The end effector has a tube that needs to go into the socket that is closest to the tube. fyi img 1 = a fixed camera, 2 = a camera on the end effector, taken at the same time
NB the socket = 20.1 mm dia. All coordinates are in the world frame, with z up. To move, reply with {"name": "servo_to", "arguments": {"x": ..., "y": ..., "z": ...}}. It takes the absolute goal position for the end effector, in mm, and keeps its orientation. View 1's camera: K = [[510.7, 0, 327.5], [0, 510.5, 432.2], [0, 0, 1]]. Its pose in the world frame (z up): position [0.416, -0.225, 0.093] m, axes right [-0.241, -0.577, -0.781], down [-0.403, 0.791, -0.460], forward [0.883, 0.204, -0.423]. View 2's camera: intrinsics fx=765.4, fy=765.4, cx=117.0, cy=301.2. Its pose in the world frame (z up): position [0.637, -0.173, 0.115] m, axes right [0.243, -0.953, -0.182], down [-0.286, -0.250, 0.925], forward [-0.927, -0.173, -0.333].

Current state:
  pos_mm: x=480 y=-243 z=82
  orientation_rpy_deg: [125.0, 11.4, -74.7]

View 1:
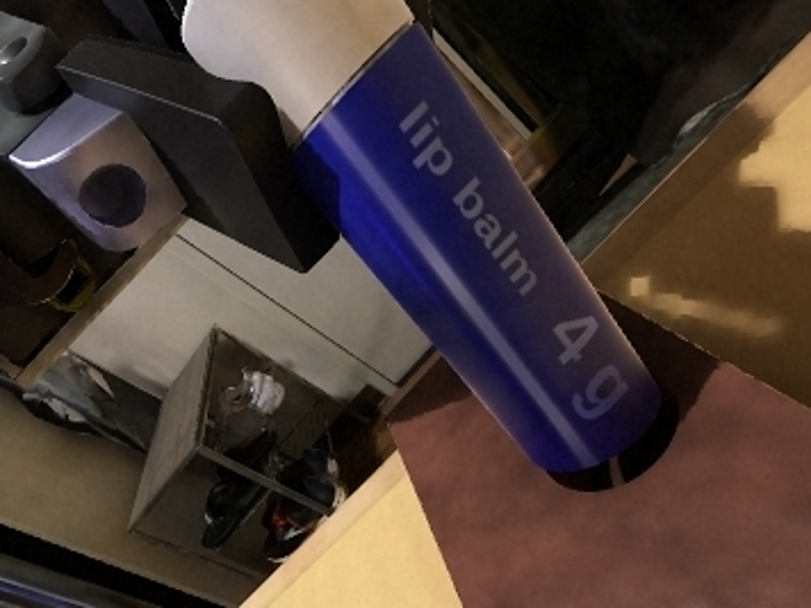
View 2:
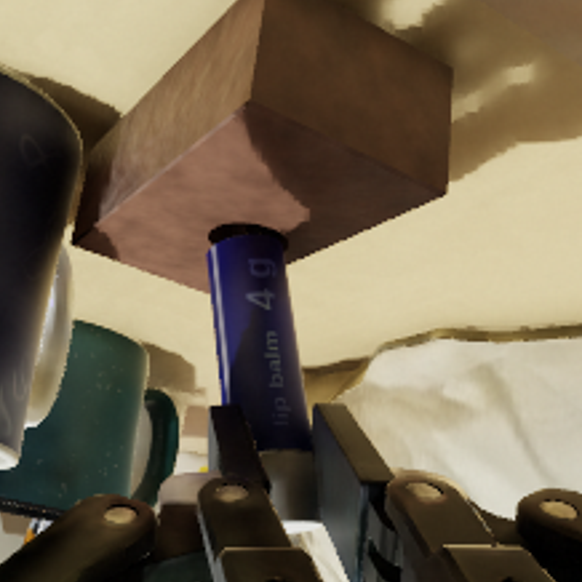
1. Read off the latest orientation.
[125.0, 11.4, -74.7]

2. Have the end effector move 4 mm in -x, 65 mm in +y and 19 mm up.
{"name": "servo_to", "arguments": {"x": 476, "y": -178, "z": 101}}
